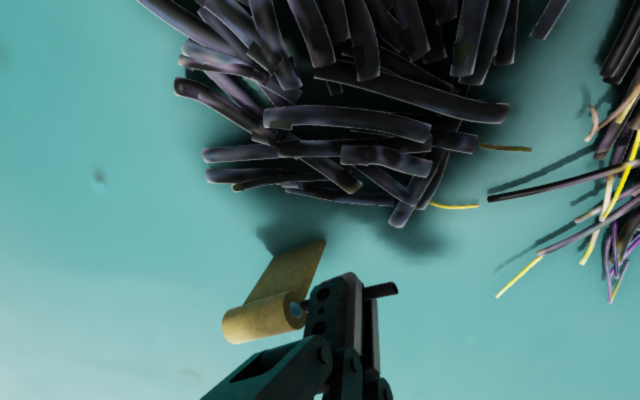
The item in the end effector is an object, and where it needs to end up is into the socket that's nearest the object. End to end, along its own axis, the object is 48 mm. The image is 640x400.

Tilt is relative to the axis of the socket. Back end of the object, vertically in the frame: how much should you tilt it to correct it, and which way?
3°, up
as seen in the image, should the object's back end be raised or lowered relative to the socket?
it should be raised.
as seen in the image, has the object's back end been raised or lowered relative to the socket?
it's been lowered.
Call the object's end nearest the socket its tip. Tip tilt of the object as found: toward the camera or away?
As found, the tip is tilted 2° away from the camera.
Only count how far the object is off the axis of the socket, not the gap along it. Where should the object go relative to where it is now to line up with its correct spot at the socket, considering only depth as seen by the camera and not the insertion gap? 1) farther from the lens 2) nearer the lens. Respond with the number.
2
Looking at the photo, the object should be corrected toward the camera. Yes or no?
Yes
